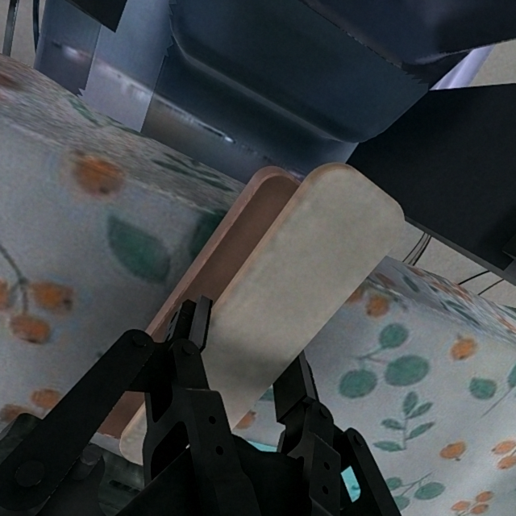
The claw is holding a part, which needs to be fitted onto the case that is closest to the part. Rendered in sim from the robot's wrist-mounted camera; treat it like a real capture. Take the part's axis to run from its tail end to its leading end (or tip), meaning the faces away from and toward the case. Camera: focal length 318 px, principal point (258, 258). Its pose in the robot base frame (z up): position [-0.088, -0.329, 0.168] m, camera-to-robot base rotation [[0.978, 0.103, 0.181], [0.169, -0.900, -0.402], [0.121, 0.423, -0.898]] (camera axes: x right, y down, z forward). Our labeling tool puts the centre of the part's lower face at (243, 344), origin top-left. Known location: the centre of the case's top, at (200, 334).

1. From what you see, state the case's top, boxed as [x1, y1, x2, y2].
[83, 161, 345, 450]
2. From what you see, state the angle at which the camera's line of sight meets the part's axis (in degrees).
40
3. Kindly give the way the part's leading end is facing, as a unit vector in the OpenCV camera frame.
[-0.12, -0.42, 0.90]
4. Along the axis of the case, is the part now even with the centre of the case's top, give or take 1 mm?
No
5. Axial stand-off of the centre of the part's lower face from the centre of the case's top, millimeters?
12.4 mm
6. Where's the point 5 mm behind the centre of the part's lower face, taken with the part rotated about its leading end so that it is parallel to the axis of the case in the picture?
(244, 350)
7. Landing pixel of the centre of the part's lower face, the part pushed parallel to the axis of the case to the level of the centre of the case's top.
(242, 329)
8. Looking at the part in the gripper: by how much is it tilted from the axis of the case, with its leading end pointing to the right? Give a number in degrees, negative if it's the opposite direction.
0
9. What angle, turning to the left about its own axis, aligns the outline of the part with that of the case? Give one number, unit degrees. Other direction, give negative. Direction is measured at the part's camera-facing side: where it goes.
-1
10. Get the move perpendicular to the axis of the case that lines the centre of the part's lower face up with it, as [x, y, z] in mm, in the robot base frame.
[-22.5, -5.2, 0.0]
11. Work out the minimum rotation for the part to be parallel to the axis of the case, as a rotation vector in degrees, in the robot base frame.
[0, 0, 0]
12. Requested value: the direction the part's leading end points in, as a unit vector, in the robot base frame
[0.00, 0.00, -1.00]
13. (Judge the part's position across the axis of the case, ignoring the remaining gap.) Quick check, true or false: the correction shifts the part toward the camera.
False
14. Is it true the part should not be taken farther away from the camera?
No
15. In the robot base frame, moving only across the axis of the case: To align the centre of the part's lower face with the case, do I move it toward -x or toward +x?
-x
